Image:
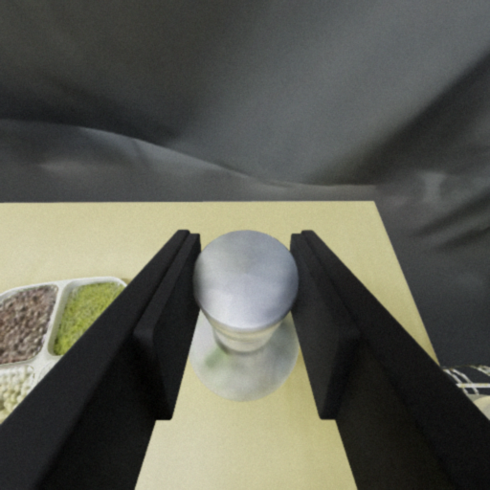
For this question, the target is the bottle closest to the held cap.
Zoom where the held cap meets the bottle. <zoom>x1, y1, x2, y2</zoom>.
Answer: <zoom>150, 250, 270, 370</zoom>
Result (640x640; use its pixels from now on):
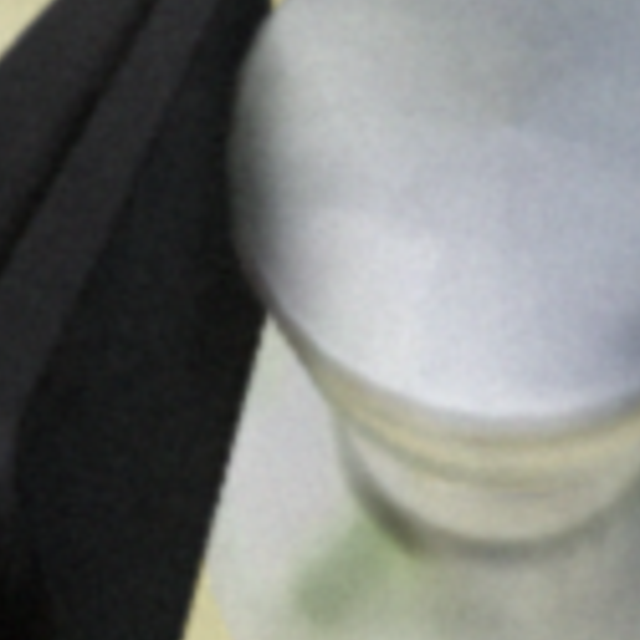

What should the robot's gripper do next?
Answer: Swing the held cap's rear end 2.0° to the far side, pivoting on its lower end. Then guide it straight on.

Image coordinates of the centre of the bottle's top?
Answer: [509, 283]

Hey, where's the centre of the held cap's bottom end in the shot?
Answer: [507, 256]

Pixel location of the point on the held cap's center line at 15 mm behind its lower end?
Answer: [510, 176]

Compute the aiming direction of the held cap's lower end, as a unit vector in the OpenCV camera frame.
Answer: [-0.01, 0.49, 0.87]

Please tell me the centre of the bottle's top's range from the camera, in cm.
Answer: 8.7 cm

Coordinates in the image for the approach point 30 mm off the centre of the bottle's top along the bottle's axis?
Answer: [522, 88]

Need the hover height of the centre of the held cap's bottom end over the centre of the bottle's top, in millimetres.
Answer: 4.5 mm

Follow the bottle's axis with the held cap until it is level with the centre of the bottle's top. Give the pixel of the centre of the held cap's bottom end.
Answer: [506, 278]
